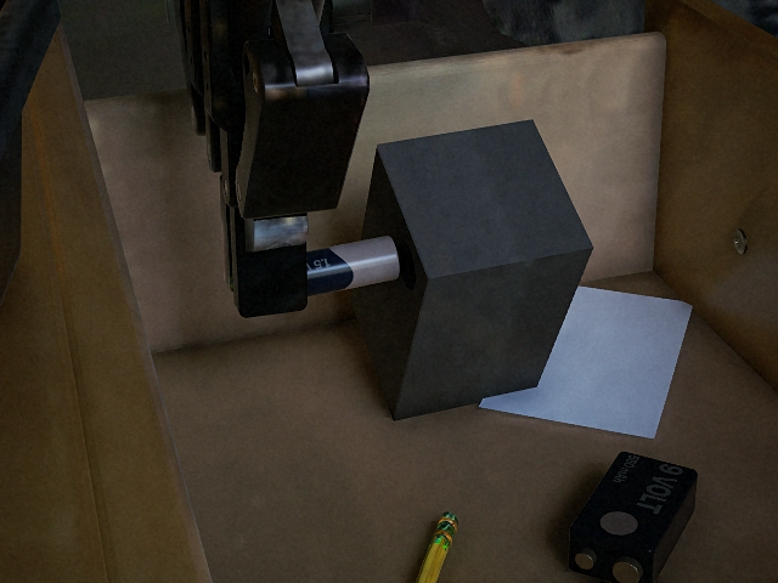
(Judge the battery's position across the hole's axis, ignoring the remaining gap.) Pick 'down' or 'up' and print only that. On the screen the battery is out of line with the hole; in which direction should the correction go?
down
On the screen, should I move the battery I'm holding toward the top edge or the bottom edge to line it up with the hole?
bottom
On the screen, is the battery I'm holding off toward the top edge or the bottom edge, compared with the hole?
top
